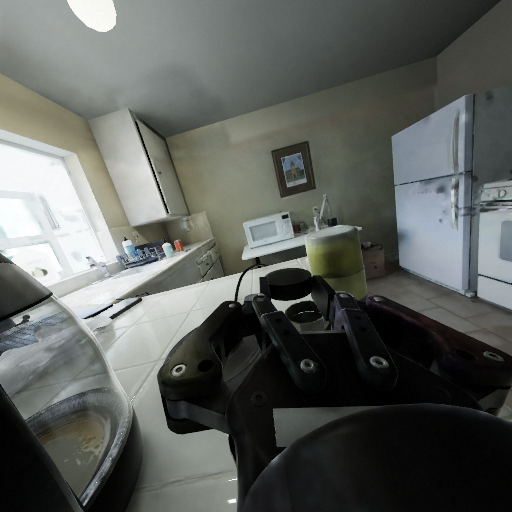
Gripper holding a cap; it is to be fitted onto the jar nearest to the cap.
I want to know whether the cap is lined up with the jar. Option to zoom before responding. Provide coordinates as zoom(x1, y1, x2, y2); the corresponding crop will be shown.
zoom(250, 250, 370, 370)
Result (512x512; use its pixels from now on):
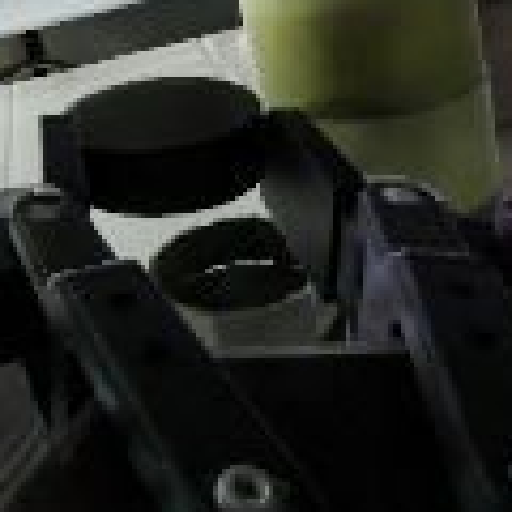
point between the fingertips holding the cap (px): (164, 152)

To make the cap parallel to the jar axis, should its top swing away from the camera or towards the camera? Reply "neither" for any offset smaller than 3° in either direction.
neither
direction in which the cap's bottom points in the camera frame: [0.17, 0.96, 0.24]
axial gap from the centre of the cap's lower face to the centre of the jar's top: 20 mm

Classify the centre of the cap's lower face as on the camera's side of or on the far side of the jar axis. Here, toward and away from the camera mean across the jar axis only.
far side

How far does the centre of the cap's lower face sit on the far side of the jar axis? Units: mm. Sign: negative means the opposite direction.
8
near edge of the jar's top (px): (251, 315)
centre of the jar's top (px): (235, 260)
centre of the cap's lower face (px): (163, 169)
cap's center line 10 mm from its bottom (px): (158, 127)
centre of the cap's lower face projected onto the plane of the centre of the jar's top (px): (182, 249)
